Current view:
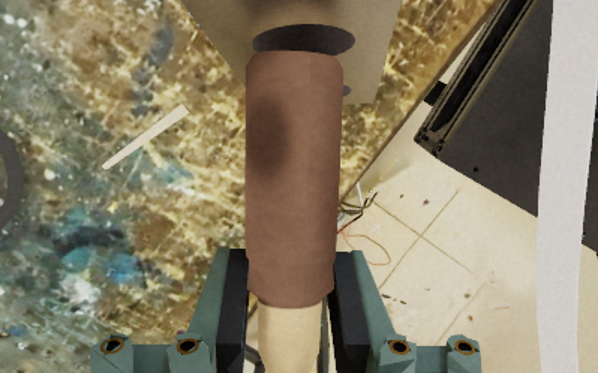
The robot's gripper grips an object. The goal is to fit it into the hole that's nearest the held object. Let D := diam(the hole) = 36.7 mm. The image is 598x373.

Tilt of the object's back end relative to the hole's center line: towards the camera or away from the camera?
Away
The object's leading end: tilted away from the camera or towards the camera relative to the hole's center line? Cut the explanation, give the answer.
Towards
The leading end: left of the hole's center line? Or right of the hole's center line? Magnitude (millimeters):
Left, 3.2 mm
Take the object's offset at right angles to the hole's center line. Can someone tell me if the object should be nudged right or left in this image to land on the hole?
It should be nudged right.
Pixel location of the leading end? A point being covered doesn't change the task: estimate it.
(295, 57)
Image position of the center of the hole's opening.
(303, 44)
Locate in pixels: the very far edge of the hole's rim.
(304, 60)
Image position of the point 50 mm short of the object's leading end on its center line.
(292, 197)
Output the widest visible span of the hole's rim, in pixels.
104 px
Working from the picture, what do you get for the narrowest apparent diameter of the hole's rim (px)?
36 px
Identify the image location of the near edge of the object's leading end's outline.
(293, 50)
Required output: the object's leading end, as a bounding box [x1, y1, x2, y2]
[250, 49, 339, 64]
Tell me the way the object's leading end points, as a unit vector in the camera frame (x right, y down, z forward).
[0.03, -0.99, -0.17]
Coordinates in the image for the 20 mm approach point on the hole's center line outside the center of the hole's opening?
(306, 100)
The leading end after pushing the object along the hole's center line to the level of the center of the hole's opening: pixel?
(294, 44)
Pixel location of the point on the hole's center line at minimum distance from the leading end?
(304, 57)
